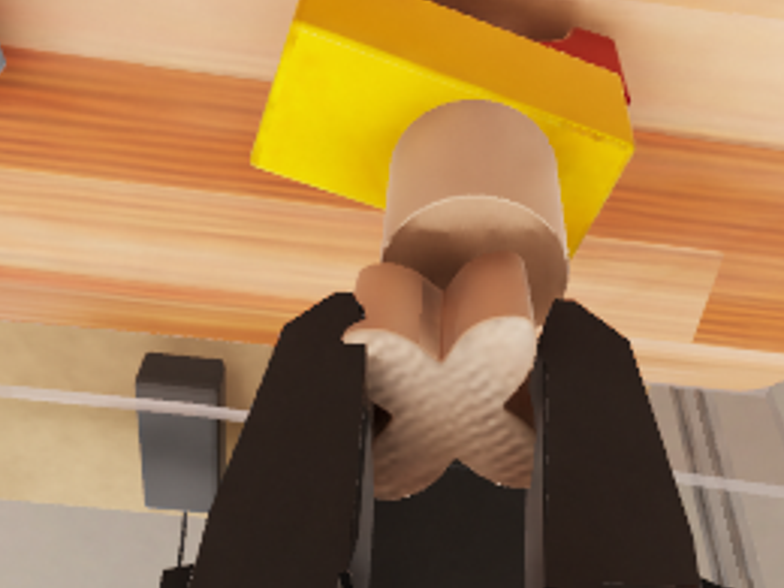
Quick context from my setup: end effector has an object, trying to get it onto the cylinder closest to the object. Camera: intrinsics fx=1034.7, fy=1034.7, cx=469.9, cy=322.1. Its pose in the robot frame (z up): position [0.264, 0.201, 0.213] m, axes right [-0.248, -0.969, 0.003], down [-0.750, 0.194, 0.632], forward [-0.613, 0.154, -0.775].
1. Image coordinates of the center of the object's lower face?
(451, 336)
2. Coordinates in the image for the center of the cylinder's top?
(474, 277)
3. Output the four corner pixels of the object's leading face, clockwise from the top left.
(353, 266), (525, 244), (543, 402), (382, 421)
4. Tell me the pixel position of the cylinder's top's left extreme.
(377, 277)
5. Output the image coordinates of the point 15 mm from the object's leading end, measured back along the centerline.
(450, 379)
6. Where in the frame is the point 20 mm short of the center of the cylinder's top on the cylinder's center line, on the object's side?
(475, 366)
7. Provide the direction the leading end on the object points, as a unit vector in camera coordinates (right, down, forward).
[-0.01, -0.39, 0.92]
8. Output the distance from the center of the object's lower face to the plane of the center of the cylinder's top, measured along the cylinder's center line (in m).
0.0053 m
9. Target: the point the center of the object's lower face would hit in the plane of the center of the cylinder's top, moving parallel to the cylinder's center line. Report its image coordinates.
(451, 313)
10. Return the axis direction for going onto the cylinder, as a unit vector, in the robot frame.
[0.00, 0.00, -1.00]
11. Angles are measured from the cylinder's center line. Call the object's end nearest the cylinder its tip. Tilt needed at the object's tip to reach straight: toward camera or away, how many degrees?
Toward, 16°
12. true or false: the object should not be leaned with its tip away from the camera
true
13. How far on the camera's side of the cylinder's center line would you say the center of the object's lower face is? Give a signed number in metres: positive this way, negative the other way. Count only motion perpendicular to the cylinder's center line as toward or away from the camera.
-0.0070
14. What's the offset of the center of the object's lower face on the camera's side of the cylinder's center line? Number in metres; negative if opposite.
-0.0070
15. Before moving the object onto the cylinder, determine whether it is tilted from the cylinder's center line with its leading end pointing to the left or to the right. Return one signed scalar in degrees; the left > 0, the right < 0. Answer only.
0
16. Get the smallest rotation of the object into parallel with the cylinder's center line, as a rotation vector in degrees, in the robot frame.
[-5, -16, 0]
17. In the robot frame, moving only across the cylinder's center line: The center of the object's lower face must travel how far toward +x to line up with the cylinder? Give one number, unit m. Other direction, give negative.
+0.0059
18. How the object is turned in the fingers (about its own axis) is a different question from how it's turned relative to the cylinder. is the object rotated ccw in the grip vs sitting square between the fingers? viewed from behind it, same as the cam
yes
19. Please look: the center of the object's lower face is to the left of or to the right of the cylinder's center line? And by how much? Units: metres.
Left, 0.0035 m
